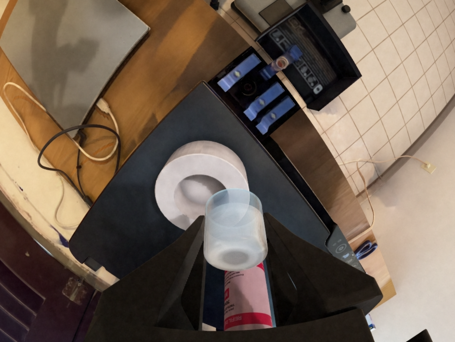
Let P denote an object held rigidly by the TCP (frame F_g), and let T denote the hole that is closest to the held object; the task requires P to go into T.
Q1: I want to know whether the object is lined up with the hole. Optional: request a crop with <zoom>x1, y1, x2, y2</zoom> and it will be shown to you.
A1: <zoom>140, 110, 360, 330</zoom>
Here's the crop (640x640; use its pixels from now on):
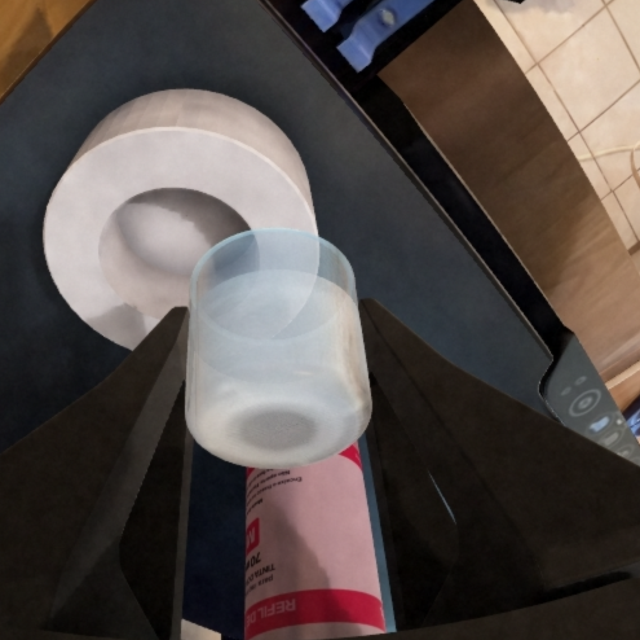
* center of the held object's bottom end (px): (272, 290)
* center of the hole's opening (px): (178, 260)
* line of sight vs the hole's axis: 35°
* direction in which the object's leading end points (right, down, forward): [-0.01, -0.56, 0.83]
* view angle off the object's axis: 45°
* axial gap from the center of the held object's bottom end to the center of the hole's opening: 1.40 cm
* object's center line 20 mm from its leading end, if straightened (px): (275, 354)
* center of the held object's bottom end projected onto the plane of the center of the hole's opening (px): (270, 254)
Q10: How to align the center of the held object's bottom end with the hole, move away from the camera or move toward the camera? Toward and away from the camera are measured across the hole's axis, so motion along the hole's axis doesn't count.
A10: away
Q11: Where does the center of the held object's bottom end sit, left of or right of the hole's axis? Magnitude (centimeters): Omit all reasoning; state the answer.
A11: right, 2.16 cm
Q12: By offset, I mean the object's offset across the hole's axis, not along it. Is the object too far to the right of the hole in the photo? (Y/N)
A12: Y
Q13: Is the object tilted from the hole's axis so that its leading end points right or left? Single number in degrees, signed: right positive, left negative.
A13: -1
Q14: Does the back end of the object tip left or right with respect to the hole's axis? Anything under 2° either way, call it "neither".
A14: neither
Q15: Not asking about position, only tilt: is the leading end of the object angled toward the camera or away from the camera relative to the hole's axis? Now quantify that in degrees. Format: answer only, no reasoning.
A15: toward, 7°
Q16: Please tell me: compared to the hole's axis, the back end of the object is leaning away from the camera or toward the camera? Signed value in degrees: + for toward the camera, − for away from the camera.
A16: -7
